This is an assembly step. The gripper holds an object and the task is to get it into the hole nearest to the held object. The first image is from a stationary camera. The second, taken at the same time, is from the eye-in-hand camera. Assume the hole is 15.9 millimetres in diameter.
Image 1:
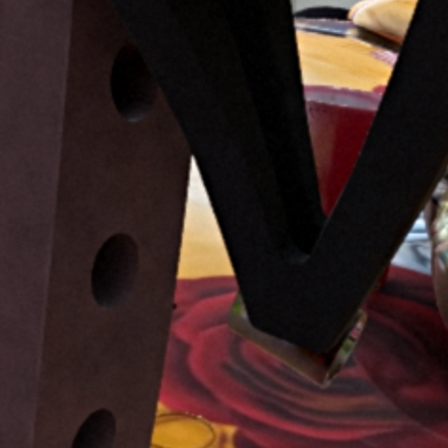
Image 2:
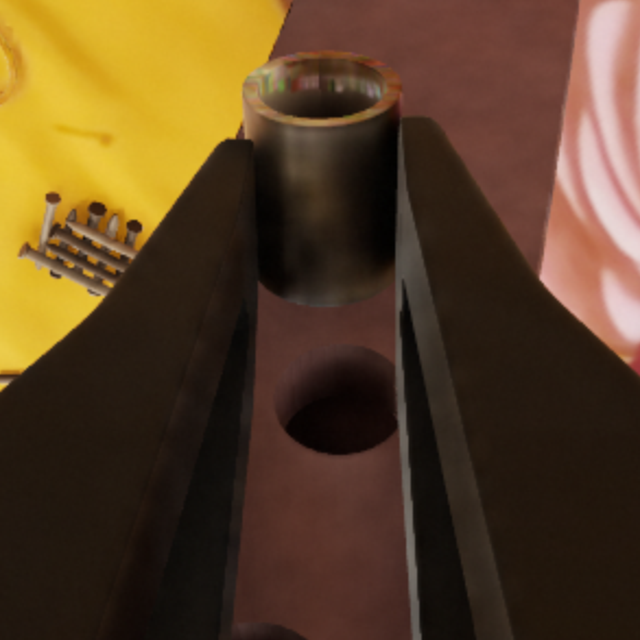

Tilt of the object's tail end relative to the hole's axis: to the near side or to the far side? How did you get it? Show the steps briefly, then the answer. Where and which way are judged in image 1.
Leading end at (250, 293)
10 mm back along its center line: (297, 321)
If it were straight, that would be at (300, 308)
The difference has a component of 2.2 px to the far side
At about 1.91 px/mm, that's 2.2 / 1.91 = 1.2 mm
Its tail end leans asin(1.2 / 10) = 7° that way, so its leading end points to the near side
Answer: far side
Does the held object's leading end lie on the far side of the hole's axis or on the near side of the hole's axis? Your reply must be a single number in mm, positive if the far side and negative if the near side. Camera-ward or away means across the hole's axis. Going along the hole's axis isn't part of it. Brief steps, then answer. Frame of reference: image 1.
Image 1: leading end at (250, 293), hole at (115, 271)
Image 2: leading end at (328, 261), hole at (340, 397)
Let g be the gap along the axis, d the offset away from image 1's camera, and s the offset downward in image 1
s ≈ -2.6 mm
In image 1 it looks 24.3 mm out along the axis: 0.82 g + 0.57 d + 0.01 s = 24.3
In image 2 it looks -0.6 mm across the axis (right is positive): -0.88 d + 0.48 s = -0.6
Solving: g = 30.2 mm, d = -0.7 mm
Answer: -0.7
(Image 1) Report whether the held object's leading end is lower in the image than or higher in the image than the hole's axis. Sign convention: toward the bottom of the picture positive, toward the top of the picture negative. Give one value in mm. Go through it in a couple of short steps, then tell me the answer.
Leading end at (250, 293), hole at (115, 271)
Gap along the axis ≈ 30.2 mm
Pushed straight in, it lands at (117, 258)
Its miss has a component of 12.7 px toward the top of the picture
Scale that way ≈ 4.94 px/mm
Offset = 12.7 / 4.94 = 2.6 mm
Answer: -2.6
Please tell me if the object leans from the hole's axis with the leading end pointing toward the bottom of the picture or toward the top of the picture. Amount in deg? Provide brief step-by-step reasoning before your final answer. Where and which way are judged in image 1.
Leading end at (250, 293)
10 mm back along its center line: (297, 321)
If it were straight, that would be at (300, 308)
The difference has a component of 13.9 px toward the bottom of the picture
At about 5.8 px/mm, that's 13.9 / 5.8 = 2.4 mm
Its tail end leans asin(2.4 / 10) = 14° that way, so its leading end points toward the top of the picture
Answer: up, 14°
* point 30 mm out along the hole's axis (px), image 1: (247, 308)
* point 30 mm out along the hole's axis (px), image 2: (333, 242)
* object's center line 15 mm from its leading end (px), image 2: (323, 133)
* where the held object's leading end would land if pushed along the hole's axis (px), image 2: (336, 416)
